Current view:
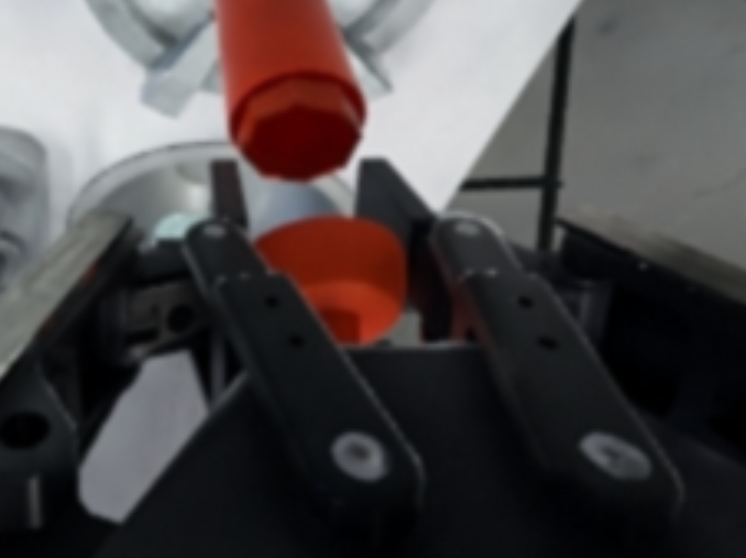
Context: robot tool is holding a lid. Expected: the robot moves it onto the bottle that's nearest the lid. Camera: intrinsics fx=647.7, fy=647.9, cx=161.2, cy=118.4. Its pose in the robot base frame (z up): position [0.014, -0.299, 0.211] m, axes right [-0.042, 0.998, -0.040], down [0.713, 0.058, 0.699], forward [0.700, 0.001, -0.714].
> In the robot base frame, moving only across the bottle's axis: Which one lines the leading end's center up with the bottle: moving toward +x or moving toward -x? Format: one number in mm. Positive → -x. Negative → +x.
5.2
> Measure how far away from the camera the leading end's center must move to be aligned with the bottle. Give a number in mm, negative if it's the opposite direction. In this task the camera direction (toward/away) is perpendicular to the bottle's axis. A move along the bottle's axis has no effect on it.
-5.4
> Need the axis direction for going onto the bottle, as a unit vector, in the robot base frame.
[0.00, 0.00, -1.00]
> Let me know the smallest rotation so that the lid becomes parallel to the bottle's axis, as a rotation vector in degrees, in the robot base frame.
[1, 0, 0]
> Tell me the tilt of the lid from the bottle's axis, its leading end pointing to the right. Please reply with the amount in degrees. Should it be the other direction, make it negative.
-1
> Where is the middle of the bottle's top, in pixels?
[300, 144]
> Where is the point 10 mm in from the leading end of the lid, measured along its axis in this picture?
[326, 307]
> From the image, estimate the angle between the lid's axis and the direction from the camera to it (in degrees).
58°
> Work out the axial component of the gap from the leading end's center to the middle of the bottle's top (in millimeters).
30.5 mm
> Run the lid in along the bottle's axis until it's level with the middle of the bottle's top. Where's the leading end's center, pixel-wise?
[302, 159]
